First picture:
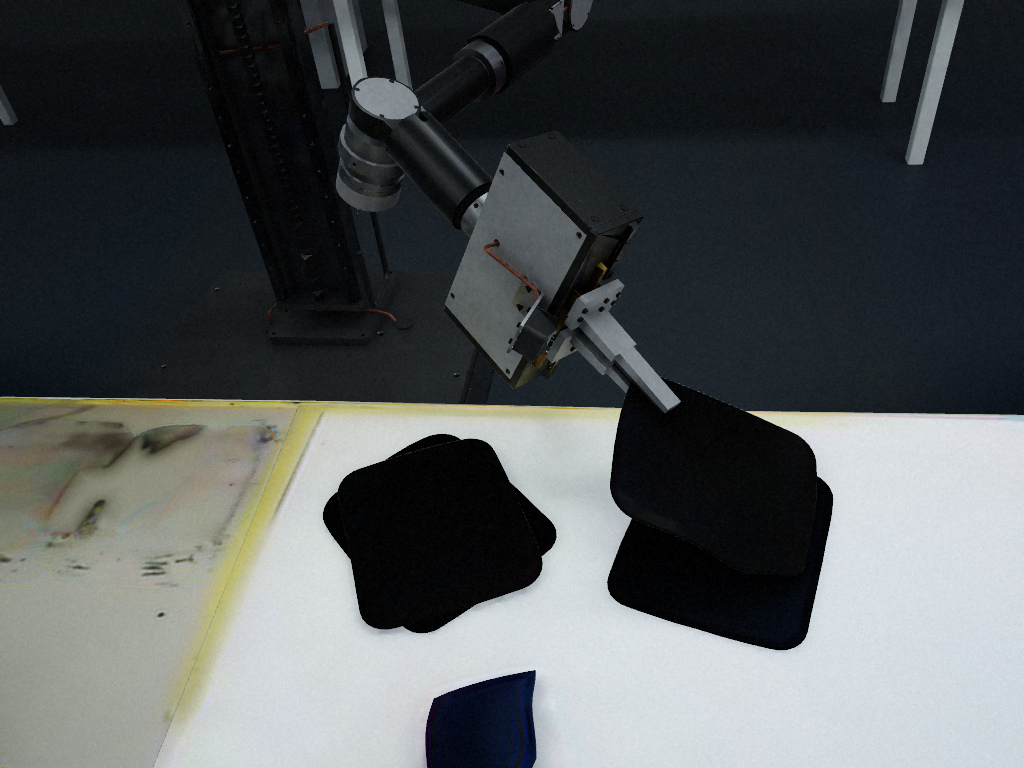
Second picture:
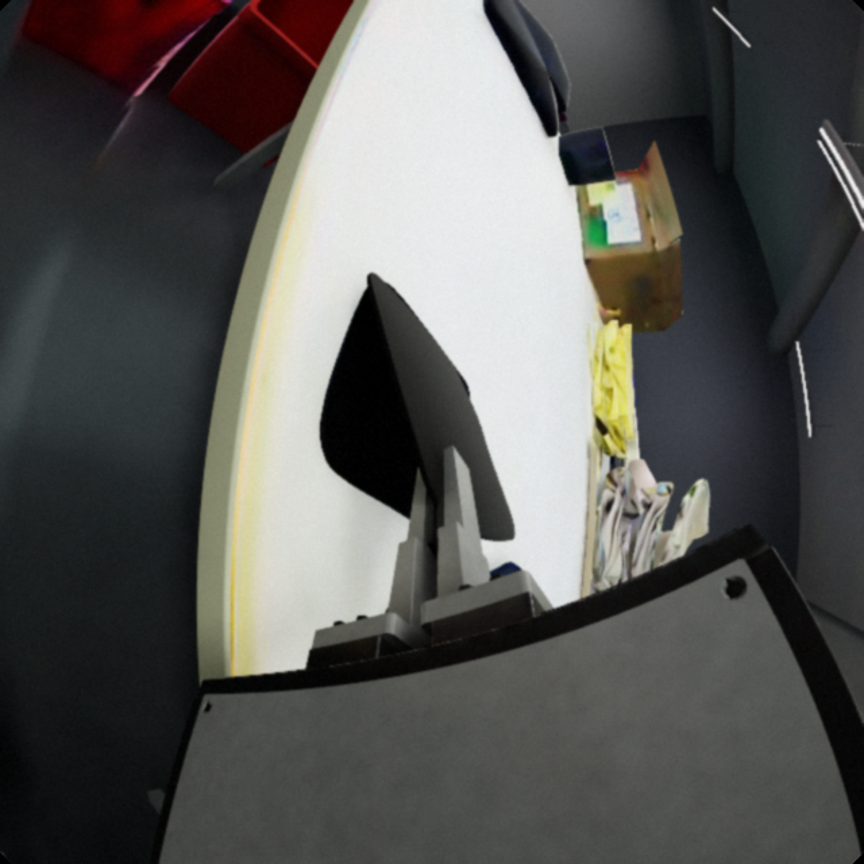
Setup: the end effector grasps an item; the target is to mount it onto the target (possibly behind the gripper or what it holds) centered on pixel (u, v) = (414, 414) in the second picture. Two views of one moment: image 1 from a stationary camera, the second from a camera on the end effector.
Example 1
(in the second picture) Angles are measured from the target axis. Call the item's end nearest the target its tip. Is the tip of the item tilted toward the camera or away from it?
toward

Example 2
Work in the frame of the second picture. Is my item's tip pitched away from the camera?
No.

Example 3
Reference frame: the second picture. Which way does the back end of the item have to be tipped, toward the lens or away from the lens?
Toward the lens

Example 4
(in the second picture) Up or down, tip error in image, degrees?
Down 22°

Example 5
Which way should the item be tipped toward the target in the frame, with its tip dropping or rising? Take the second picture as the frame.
rising

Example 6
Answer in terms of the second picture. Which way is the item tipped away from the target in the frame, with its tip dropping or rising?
dropping

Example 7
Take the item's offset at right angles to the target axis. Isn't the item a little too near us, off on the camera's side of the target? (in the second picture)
Yes

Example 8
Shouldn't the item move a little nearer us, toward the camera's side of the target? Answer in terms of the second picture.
No

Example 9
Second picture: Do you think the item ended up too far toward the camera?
Yes

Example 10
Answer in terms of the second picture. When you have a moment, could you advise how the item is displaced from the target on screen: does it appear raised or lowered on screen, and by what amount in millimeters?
Lowered, 2 mm

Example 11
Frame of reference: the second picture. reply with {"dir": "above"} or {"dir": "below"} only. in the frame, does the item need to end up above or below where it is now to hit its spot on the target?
{"dir": "above"}

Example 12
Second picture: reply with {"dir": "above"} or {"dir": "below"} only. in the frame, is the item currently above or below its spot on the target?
{"dir": "below"}
